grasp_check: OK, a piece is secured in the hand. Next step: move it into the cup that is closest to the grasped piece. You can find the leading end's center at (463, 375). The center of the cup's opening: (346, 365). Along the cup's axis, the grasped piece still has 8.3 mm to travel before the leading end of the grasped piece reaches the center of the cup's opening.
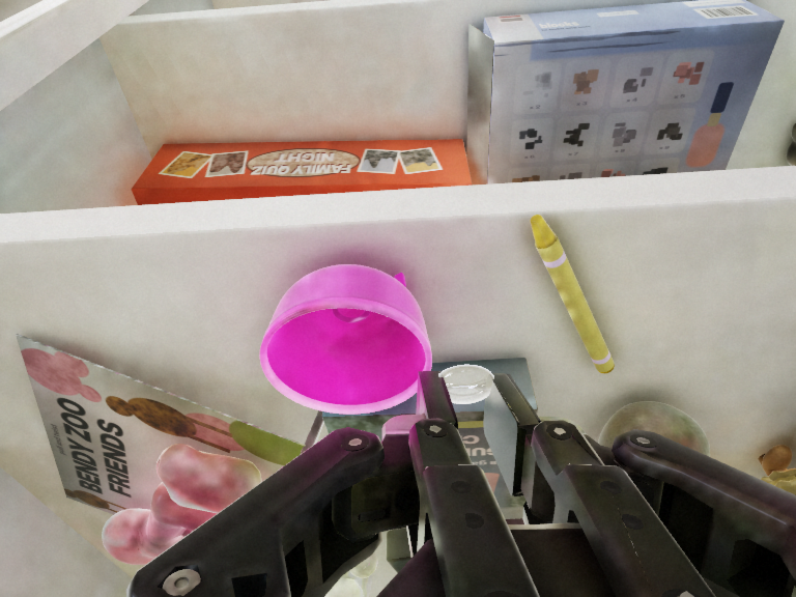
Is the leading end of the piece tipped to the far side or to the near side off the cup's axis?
near side

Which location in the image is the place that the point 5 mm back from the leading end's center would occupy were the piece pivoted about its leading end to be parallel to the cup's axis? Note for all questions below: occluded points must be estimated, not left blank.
(465, 388)

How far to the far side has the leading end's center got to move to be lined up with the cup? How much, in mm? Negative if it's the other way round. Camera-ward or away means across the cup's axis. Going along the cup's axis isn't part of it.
4

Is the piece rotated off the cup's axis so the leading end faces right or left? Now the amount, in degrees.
left, 1°

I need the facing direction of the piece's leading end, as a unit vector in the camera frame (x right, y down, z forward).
[-0.02, -0.81, 0.59]

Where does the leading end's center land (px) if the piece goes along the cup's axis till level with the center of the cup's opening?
(461, 355)

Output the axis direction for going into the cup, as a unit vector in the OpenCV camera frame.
[0.00, -0.68, 0.73]
